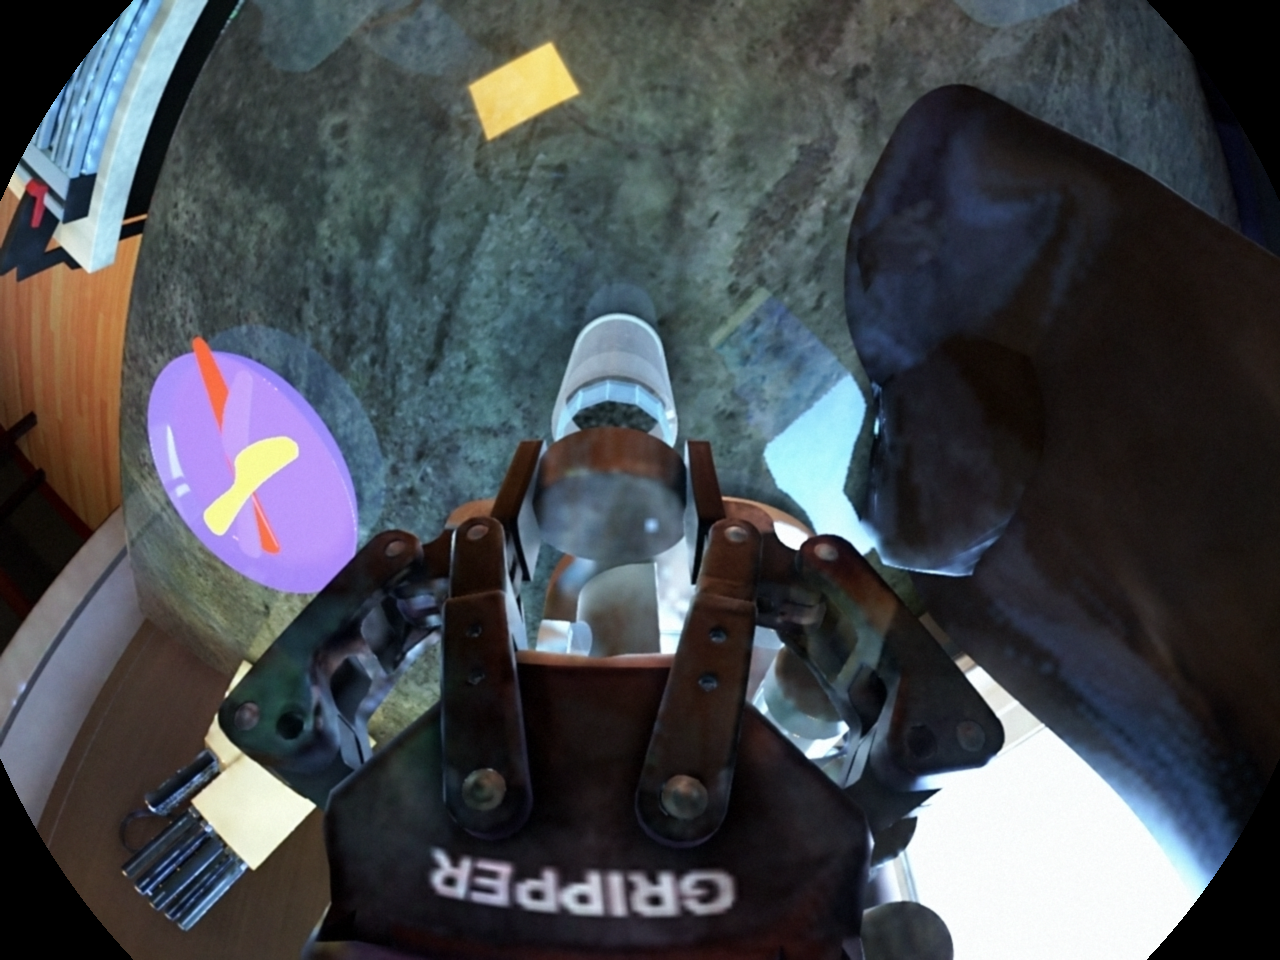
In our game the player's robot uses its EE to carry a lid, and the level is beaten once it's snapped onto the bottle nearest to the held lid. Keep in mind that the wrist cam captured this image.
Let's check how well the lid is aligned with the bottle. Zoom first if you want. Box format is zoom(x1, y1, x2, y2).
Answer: zoom(510, 340, 730, 560)
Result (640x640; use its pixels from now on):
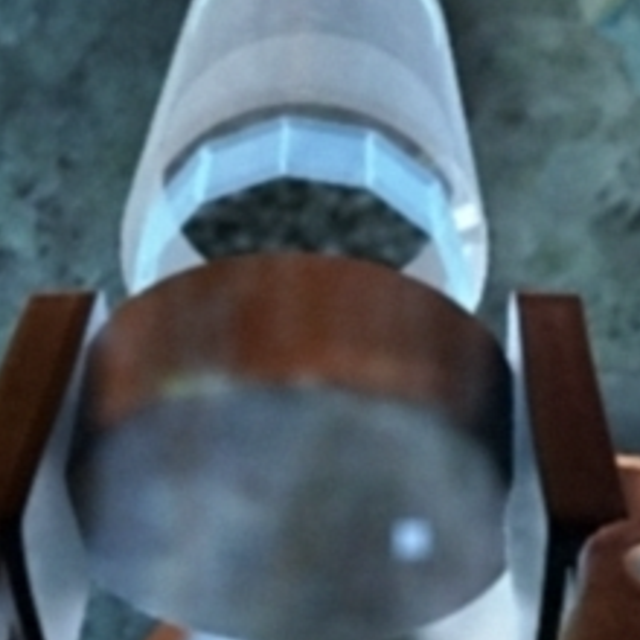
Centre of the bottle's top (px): (300, 321)
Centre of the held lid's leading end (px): (297, 404)
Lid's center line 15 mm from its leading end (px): (291, 532)
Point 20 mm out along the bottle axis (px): (295, 428)
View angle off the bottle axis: 30 degrees
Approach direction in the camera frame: [-0.02, -0.56, 0.83]
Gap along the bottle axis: 15.3 mm
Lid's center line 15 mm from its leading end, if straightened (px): (293, 498)
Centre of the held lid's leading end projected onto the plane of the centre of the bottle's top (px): (301, 324)
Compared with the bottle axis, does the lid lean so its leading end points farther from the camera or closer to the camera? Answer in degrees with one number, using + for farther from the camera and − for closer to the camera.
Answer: -17
